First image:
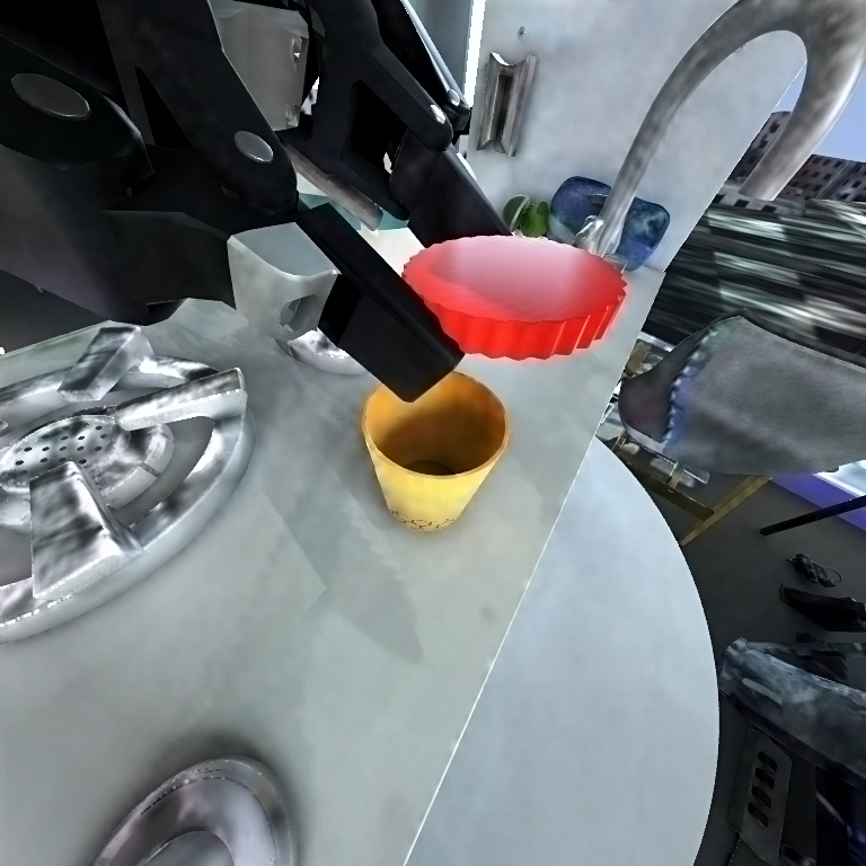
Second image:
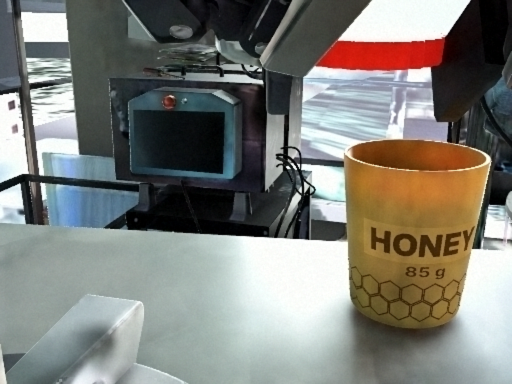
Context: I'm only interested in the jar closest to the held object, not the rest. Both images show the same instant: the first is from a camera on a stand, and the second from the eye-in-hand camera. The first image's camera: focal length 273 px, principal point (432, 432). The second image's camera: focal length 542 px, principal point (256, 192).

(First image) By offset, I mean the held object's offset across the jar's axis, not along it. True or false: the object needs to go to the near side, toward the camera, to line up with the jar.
True
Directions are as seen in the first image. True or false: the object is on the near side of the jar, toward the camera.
False
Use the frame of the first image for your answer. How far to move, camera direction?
15 mm toward the camera.
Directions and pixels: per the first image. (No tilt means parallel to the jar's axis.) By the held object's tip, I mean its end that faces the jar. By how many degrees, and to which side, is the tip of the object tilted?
5° to the right
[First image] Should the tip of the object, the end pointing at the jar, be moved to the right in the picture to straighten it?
No
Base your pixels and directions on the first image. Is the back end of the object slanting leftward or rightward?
It slants leftward.
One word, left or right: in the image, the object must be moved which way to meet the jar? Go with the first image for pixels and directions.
left
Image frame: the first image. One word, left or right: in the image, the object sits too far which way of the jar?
right
